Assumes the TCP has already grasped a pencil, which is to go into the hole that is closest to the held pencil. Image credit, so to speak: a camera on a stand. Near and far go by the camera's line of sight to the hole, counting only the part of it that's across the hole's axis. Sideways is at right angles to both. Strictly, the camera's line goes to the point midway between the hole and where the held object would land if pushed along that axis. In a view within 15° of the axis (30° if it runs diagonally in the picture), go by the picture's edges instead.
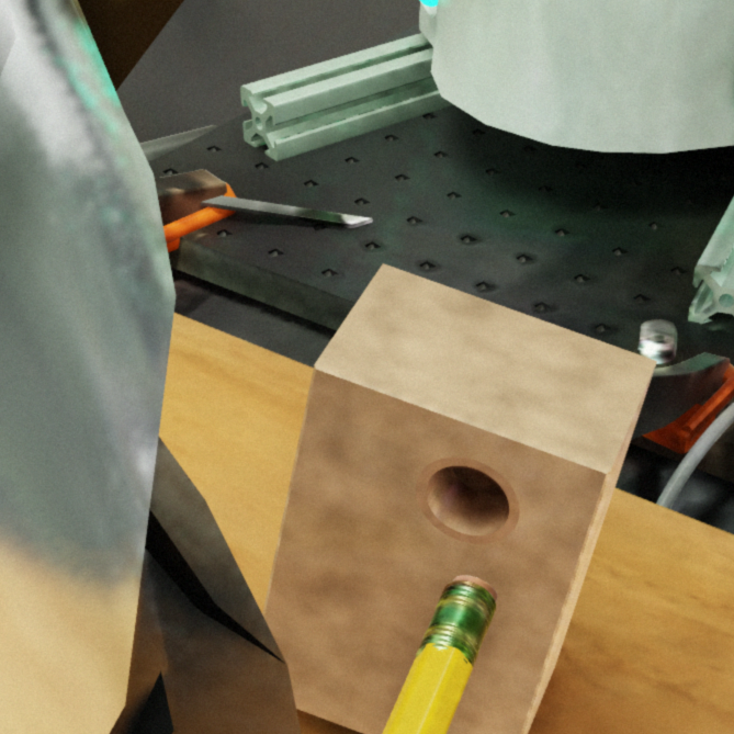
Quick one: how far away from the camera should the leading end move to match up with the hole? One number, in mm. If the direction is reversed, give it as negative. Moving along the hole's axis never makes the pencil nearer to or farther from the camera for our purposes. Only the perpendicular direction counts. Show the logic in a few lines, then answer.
Leading end at x=476, y=585, hole at x=467, y=501
Gap along the axis ≈ 10.9 mm
Pushed straight in, it lands at x=495, y=545
Its miss has a component of 27.3 px away from the camera
Scale that way ≈ 4.88 px/mm
Offset = 27.3 / 4.88 = 5.6 mm
Answer: -5.6

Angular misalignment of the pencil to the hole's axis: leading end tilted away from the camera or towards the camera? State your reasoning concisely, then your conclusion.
Leading end at x=476, y=585
30 mm back along its center line: x=421, y=716
If it were straight, that would be at x=419, y=704
The difference has a component of 10.9 px away from the camera
At about 4.94 px/mm, that's 10.9 / 4.94 = 2.2 mm
Its back end leans asin(2.2 / 30) = 4° that way, so its leading end points towards the camera
Answer: Towards

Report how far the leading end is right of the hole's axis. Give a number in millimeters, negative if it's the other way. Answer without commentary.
7.3

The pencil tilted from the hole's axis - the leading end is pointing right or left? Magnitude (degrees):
Left, 2°
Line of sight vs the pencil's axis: 44°
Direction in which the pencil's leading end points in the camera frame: [0.26, -0.64, 0.73]
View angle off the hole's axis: 38°
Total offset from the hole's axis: 9.2 mm
